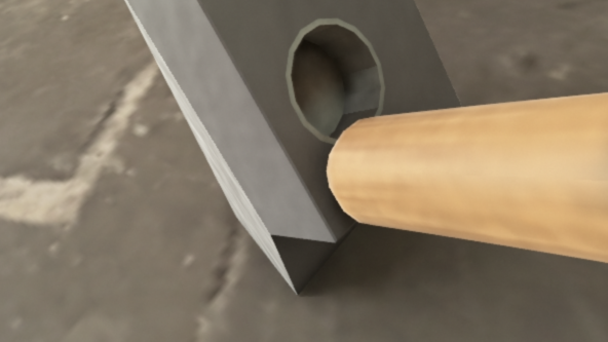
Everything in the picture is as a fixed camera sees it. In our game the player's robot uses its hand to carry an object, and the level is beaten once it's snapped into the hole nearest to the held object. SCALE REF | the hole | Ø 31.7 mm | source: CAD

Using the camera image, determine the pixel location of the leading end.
[360, 171]
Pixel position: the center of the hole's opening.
[338, 81]
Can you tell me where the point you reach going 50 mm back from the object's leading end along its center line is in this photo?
[524, 168]
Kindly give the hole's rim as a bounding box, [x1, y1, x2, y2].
[292, 24, 380, 139]
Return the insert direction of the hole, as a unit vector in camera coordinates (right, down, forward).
[-0.55, 0.06, 0.83]
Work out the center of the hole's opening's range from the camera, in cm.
14.2 cm
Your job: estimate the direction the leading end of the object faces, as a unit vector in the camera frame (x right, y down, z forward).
[-0.45, 0.04, 0.89]
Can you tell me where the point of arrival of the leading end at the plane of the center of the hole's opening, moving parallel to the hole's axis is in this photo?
[349, 171]
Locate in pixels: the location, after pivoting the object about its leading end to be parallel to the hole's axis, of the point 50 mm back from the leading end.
[544, 161]
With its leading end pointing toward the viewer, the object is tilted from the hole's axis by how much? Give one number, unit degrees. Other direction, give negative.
-7
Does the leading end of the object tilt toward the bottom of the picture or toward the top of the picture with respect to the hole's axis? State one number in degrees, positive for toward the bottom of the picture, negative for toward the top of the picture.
0
